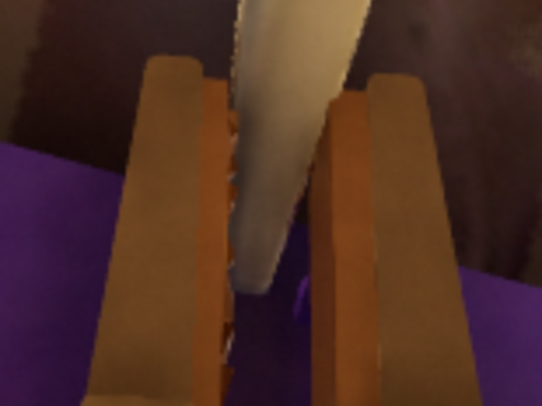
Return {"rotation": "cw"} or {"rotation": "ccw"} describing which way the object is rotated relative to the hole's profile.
{"rotation": "ccw"}

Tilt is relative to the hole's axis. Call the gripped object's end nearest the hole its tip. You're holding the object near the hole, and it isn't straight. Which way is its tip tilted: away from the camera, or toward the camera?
toward

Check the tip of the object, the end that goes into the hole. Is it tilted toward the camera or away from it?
Toward the camera

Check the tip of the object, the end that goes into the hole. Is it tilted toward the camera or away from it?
Toward the camera

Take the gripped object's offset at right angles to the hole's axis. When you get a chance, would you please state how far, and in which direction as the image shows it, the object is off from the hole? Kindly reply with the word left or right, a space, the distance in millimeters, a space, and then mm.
left 9.5 mm

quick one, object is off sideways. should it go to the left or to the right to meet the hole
to the right

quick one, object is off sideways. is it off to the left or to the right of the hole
to the left
